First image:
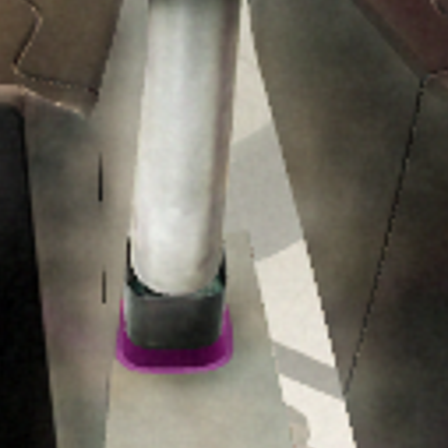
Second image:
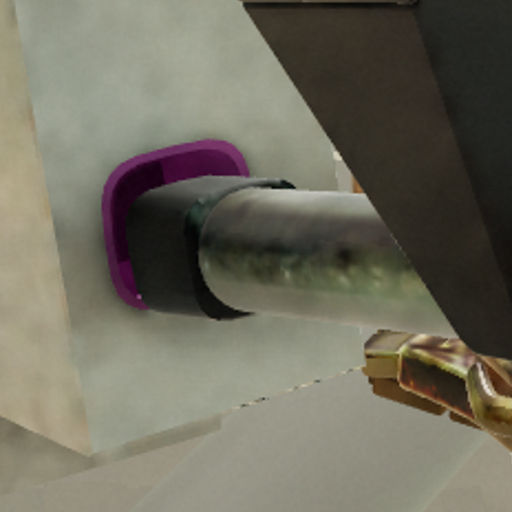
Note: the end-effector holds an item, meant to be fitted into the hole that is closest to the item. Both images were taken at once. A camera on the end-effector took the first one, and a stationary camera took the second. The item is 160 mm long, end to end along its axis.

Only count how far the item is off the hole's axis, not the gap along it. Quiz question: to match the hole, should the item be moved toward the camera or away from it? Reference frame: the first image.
Toward it
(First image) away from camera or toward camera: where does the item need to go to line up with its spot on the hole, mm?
toward camera, 2 mm
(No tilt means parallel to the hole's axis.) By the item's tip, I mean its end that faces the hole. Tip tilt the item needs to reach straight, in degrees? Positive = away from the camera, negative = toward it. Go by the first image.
-6.2°
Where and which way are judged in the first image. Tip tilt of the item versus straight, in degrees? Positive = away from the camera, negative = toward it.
+6.2°
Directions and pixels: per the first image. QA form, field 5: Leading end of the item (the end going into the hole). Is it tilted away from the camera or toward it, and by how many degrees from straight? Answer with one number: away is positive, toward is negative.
6.2°
